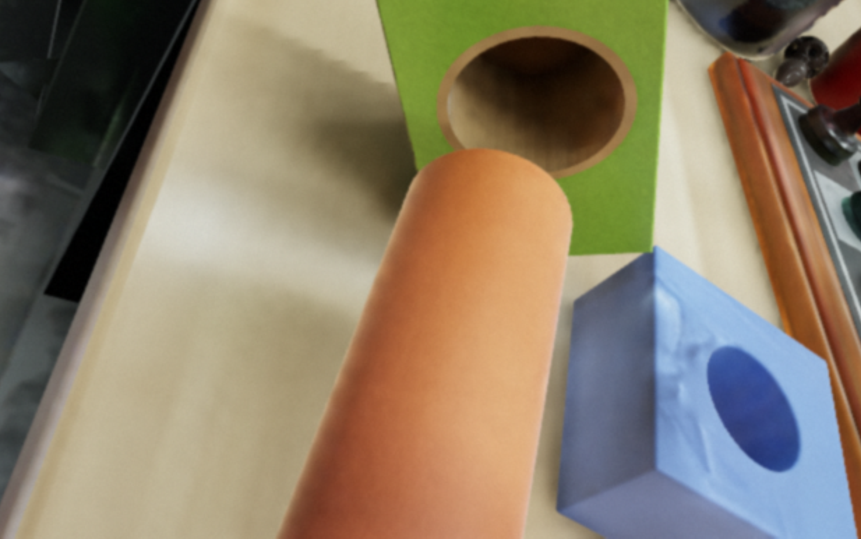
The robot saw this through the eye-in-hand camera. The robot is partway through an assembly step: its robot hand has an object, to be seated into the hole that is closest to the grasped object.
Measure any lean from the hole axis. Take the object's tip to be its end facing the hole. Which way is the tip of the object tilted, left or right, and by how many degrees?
Right, 8 degrees
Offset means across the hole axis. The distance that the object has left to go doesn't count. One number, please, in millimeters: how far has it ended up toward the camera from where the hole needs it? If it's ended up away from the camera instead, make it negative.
-7.4 mm
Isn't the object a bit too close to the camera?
No
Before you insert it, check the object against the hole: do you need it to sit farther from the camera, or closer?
Closer
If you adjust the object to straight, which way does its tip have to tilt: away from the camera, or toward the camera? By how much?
Toward the camera, 7 degrees
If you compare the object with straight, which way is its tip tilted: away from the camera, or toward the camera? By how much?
Away from the camera, 7 degrees
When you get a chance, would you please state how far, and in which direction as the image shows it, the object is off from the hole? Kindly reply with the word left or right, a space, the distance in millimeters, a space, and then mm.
left 10.0 mm
